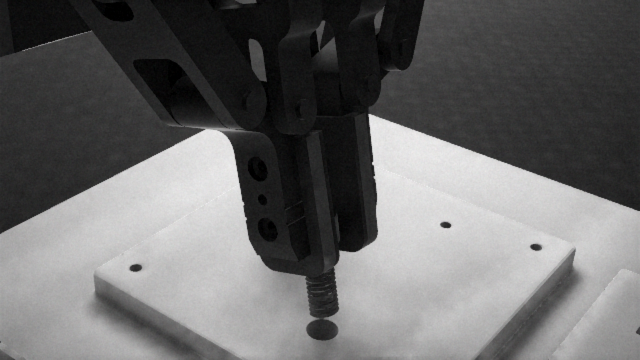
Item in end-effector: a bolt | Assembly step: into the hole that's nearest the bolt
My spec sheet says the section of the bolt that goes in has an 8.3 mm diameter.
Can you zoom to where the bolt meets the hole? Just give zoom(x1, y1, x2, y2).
zoom(270, 240, 390, 360)
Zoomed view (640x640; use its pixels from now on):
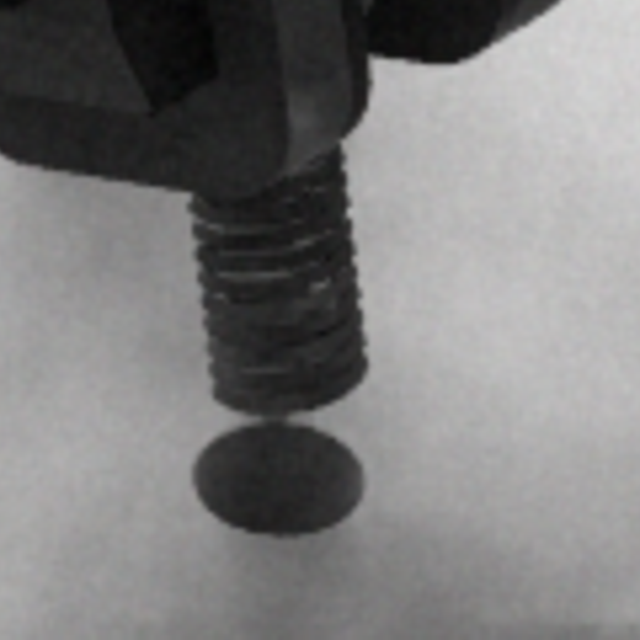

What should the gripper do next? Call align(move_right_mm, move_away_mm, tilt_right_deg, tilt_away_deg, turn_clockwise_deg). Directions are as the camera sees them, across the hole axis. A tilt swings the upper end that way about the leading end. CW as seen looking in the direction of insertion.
align(-0.3, 0.2, 9, -14, 0)

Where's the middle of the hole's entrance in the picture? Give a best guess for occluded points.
(279, 477)

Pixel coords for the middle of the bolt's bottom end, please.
(290, 382)

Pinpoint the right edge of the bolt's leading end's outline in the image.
(371, 375)

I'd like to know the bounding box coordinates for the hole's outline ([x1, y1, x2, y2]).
[195, 423, 363, 533]

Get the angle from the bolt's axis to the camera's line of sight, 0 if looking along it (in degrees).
66

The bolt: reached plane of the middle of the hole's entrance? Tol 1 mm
no

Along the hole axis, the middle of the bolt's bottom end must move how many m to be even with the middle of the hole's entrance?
0.007 m

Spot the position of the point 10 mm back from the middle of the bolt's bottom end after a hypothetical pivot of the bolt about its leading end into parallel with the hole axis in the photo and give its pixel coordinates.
(299, 228)

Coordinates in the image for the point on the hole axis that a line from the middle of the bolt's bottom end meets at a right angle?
(284, 380)

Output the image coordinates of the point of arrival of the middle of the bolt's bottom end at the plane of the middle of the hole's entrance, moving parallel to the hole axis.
(285, 479)
